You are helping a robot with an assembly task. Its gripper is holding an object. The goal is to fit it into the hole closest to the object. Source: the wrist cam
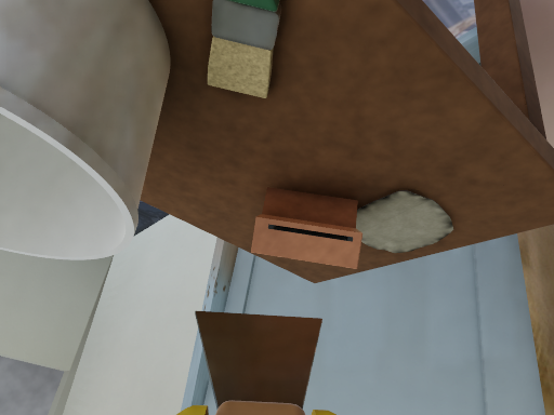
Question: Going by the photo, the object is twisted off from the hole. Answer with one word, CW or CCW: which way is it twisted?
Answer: CCW

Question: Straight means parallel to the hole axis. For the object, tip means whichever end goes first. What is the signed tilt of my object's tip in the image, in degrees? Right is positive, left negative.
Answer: -6°

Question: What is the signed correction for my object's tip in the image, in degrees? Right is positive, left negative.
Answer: 6°

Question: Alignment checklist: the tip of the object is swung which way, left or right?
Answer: left

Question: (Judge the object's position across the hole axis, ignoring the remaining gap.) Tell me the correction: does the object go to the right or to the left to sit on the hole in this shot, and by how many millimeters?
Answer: To the right, 27.0 millimeters

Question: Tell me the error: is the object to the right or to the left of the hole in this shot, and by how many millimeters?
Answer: To the left, 27.0 millimeters

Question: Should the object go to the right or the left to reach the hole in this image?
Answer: The right

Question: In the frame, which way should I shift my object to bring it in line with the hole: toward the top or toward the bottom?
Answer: top

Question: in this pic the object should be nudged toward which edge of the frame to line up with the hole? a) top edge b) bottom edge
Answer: a

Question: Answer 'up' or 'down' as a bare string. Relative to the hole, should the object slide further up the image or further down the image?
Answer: up
